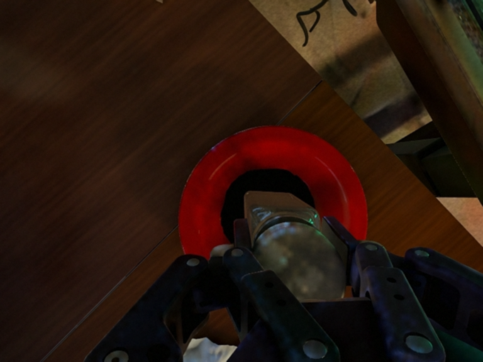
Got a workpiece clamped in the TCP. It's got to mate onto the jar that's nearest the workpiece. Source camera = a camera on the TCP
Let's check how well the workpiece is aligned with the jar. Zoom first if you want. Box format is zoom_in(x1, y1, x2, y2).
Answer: zoom_in(160, 170, 340, 350)
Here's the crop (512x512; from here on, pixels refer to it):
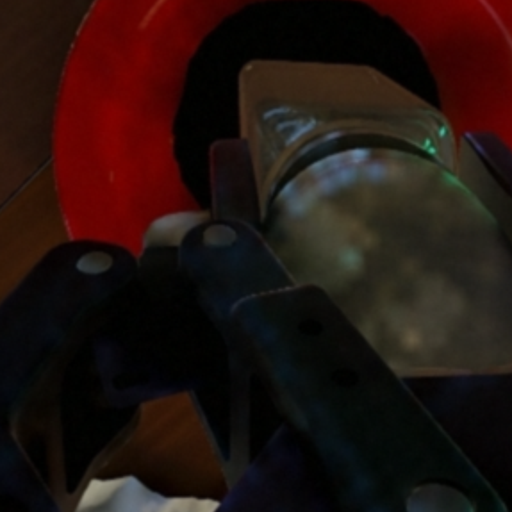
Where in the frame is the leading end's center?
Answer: [382, 283]
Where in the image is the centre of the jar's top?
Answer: [374, 248]
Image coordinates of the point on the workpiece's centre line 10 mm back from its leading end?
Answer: [396, 300]
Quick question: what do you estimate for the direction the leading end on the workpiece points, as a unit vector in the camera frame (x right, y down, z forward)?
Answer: [-0.03, 0.03, 1.00]
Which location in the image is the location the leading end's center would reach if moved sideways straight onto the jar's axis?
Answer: [384, 263]
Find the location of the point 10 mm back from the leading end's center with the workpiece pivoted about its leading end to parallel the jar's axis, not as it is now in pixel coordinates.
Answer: [396, 304]
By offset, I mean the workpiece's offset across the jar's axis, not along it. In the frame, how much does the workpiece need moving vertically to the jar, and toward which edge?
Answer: 4 mm, toward the top edge
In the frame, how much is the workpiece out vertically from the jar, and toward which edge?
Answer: 4 mm, toward the bottom edge
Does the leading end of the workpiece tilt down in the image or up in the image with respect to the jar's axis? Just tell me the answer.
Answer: Down
